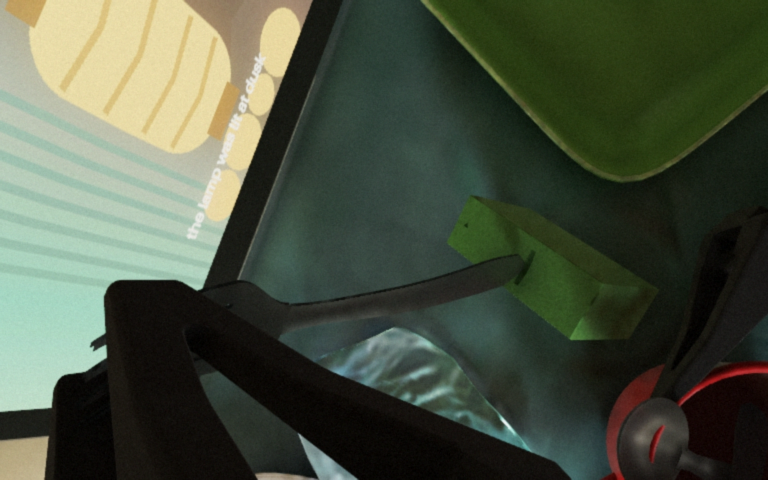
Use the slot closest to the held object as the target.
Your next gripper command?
Tilt the held object's back end 8 degrees up in the image and 10 degrees farther from the camera, pivoting on its leading end. Then push it straight in.

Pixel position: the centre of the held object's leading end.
x=521, y=268

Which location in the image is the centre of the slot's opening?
x=525, y=268

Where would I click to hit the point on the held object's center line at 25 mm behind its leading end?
x=492, y=274

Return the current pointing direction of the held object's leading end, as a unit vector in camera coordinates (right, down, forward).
[0.61, -0.05, 0.79]

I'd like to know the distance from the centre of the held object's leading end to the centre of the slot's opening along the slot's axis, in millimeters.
3.3

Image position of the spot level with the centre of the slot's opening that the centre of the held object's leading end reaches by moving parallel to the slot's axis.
x=525, y=268
